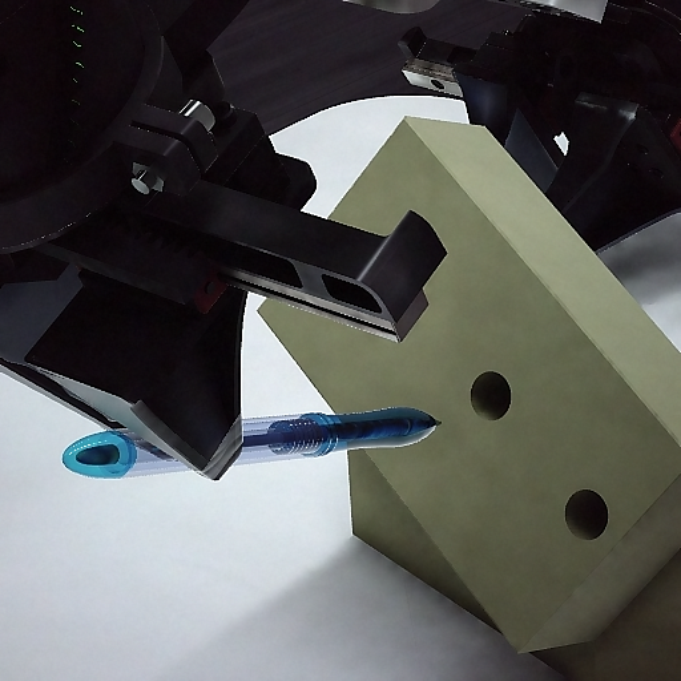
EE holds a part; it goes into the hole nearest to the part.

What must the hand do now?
Tilt the part's tail end 3° away from the camera, pivoting on its leading end. Move the part 0.006 m up in the image and 0.002 m towards the camera. Then guide it straight in.
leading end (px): [441, 422]
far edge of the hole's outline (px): [470, 396]
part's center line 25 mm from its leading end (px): [385, 428]
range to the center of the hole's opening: 61.1 cm
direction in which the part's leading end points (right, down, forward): [0.58, -0.02, 0.81]
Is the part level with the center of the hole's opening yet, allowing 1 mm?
no
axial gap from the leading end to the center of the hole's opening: 0.019 m
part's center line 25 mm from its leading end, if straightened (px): [380, 425]
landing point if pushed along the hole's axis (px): [483, 421]
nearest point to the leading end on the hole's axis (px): [448, 397]
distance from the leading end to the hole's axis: 0.007 m
